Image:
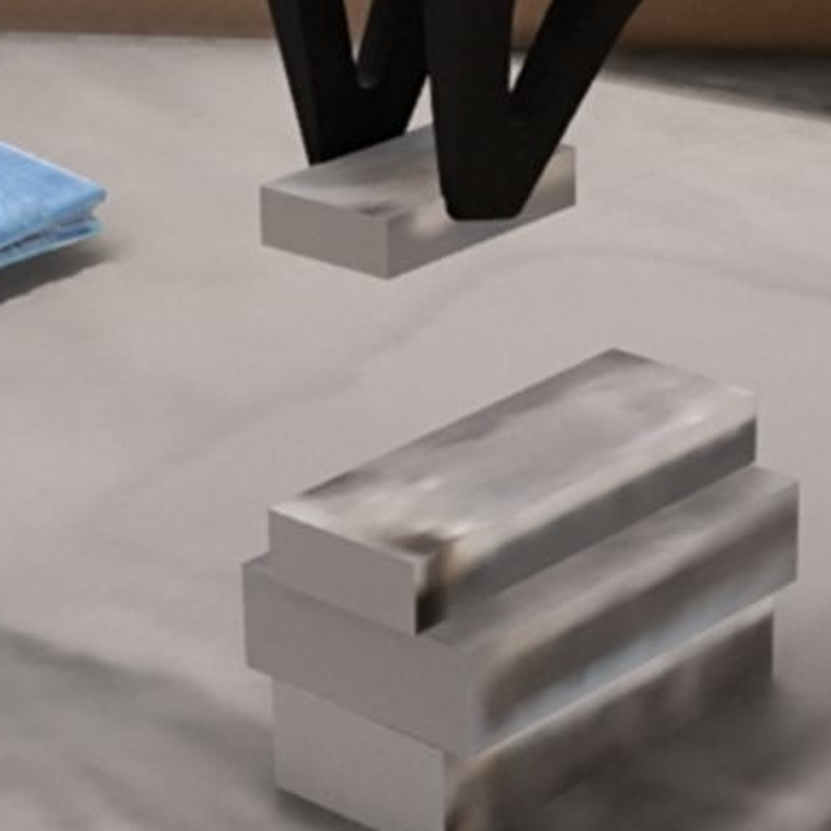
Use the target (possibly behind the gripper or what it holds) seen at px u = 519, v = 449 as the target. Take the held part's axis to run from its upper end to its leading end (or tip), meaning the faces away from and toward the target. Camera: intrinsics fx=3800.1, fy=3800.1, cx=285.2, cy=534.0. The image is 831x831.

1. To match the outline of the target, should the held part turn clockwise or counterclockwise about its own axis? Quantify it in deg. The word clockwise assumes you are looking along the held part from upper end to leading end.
1° clockwise

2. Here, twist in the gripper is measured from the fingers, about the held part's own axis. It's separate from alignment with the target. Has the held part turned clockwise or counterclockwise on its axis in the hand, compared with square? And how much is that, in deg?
1° counterclockwise

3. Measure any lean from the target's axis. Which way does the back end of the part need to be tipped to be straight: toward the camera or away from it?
The back end needs to be tipped toward the camera.

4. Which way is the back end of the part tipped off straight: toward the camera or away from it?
The back end is tipped away from the camera.

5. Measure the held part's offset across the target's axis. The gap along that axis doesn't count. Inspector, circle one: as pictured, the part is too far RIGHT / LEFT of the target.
Left

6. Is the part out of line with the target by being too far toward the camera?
No

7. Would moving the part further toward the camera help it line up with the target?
Yes

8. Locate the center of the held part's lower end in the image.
(420,224)

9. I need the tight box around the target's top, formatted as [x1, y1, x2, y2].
[265, 346, 759, 564]

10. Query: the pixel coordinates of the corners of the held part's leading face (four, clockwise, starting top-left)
(261,244), (451,172), (576,204), (387,280)

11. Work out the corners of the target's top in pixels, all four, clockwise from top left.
(265,508), (613,346), (759,392), (413,564)

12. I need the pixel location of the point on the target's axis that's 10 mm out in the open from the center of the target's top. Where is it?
(518,388)

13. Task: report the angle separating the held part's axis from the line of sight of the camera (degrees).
71

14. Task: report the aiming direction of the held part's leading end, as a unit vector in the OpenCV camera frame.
[0.03, 0.92, 0.40]

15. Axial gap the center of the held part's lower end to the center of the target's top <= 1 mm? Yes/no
no

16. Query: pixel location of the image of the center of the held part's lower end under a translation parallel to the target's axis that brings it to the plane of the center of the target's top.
(425,435)

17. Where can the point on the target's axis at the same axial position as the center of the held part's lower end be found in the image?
(517,236)

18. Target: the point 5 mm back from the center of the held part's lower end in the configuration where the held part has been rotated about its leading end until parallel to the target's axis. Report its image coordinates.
(419,192)

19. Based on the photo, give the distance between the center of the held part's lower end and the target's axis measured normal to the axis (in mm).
15.4
